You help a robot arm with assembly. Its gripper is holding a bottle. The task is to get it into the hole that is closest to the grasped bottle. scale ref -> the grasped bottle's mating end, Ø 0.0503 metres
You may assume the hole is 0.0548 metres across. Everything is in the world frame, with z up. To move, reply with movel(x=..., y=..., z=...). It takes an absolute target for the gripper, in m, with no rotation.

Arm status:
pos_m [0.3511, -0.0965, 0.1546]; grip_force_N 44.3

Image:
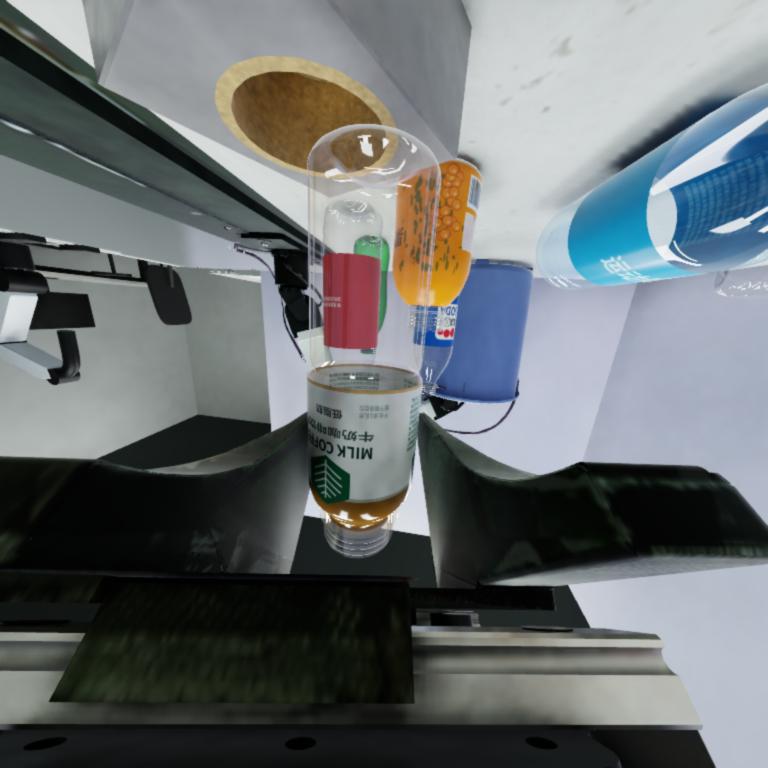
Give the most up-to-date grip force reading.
44.3 N

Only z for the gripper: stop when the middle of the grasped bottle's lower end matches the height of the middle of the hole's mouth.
movel(x=0.3511, y=-0.0965, z=0.1466)
